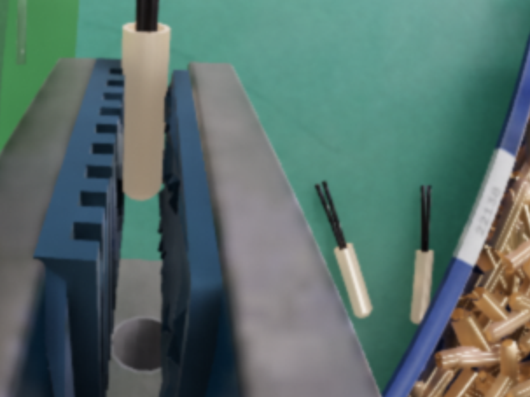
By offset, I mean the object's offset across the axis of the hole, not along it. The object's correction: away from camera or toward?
Toward the camera.
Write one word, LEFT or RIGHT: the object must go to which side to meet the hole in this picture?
RIGHT
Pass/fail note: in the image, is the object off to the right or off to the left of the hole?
Off to the left
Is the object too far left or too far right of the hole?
left
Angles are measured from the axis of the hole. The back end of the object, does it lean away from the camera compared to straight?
Yes
